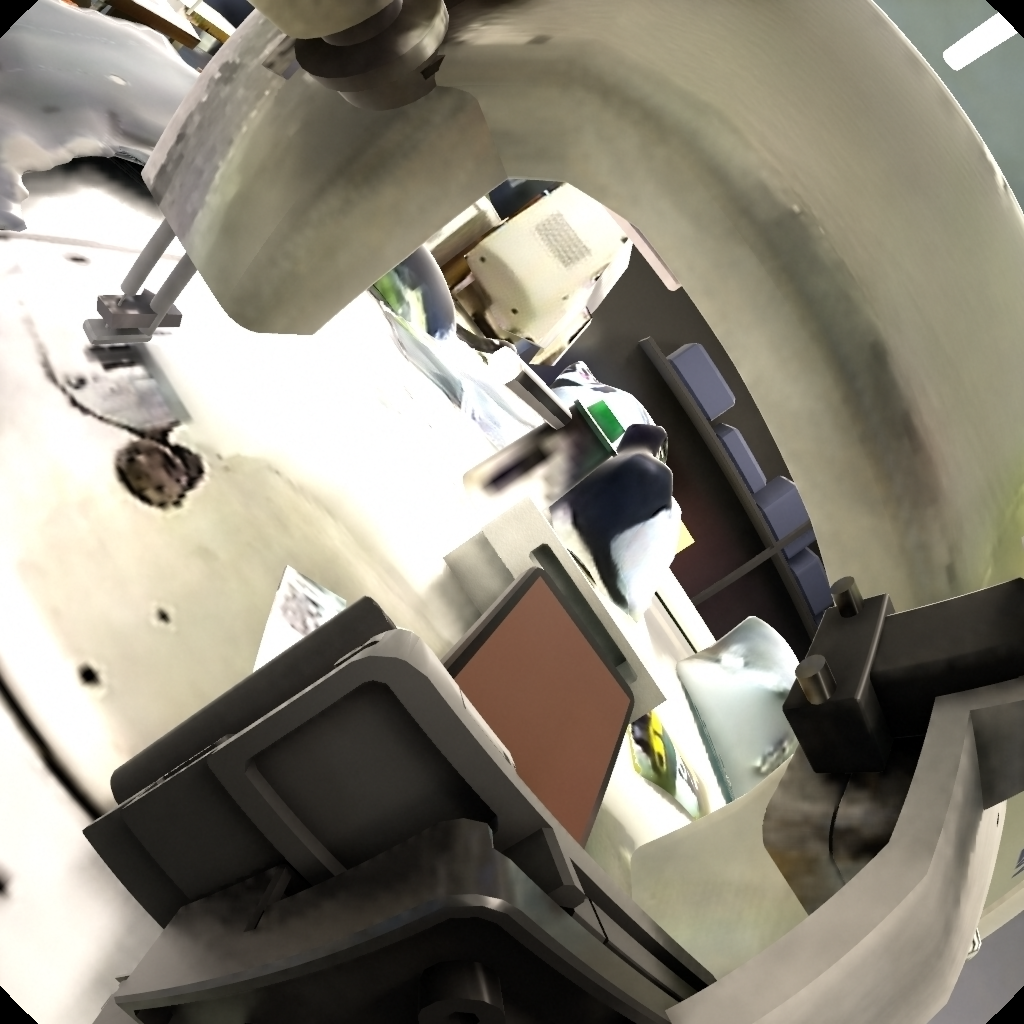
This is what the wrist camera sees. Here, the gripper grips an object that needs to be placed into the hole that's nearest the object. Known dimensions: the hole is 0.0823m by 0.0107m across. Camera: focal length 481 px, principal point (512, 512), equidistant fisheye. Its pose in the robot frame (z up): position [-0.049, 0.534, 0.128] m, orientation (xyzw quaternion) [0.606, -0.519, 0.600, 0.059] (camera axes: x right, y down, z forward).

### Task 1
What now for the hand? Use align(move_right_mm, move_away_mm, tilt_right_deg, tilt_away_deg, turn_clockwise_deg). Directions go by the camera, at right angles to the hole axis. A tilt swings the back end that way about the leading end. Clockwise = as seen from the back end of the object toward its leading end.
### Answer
align(3.0, -3.6, 25, -10, 0)
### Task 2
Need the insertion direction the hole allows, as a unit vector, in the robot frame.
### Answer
[0.66, -0.72, -0.21]
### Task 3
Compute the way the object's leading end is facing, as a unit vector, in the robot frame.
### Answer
[0.69, -0.68, 0.24]
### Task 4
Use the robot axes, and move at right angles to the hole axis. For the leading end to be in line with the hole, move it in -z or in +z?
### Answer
+z
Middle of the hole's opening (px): (585, 618)
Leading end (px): (584, 635)
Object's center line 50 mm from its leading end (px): (546, 706)
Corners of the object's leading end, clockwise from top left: (529, 574), (544, 565), (635, 691), (619, 697)
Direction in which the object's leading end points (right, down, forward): [0.39, -0.31, 0.87]
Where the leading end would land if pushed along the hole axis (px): (581, 627)
